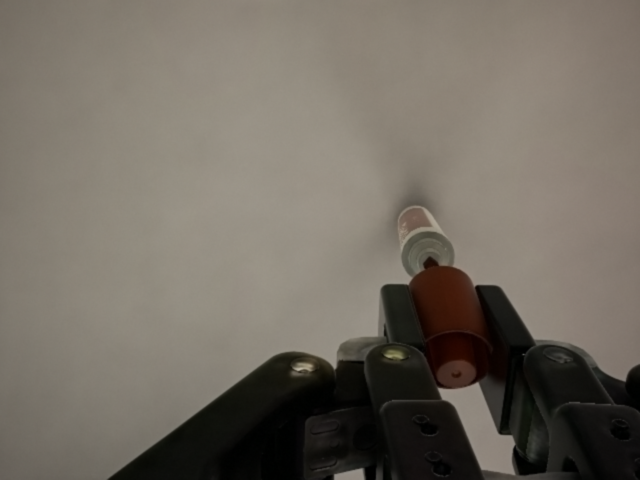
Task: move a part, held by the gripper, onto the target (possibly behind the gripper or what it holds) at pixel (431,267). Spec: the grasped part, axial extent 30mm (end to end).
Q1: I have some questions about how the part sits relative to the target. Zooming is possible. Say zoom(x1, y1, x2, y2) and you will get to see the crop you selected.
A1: zoom(350, 240, 480, 370)
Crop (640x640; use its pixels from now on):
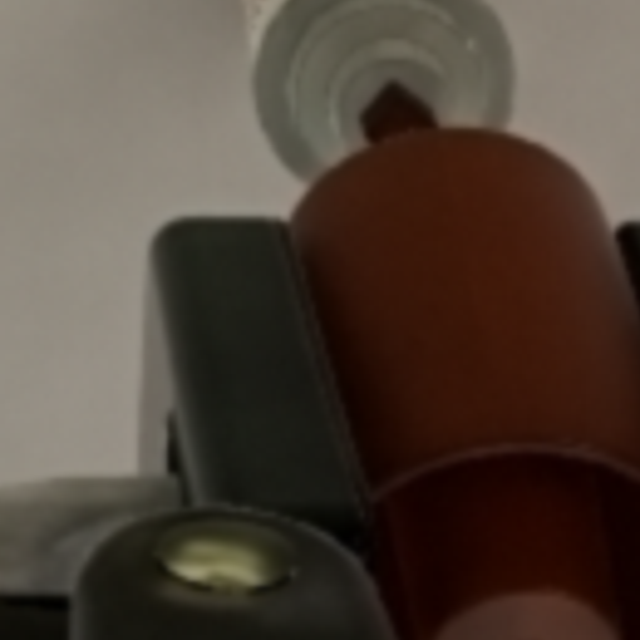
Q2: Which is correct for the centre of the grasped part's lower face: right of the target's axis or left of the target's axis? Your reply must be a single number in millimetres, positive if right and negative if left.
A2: 0.3
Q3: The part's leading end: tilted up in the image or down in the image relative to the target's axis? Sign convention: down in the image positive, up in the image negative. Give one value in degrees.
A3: -25
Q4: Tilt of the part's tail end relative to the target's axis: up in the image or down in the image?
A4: Down
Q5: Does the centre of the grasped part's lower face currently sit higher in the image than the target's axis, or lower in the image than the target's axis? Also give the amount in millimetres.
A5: Lower, 1.6 mm
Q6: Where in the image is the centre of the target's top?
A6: [402, 133]
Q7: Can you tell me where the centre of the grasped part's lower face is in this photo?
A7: [442, 258]
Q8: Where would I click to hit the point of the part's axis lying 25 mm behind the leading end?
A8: [508, 581]
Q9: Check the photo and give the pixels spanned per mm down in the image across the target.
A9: 15.6
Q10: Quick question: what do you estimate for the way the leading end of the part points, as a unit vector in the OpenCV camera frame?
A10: [0.03, -0.55, 0.83]
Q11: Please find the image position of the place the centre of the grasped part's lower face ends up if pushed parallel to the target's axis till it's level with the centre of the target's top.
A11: [406, 159]
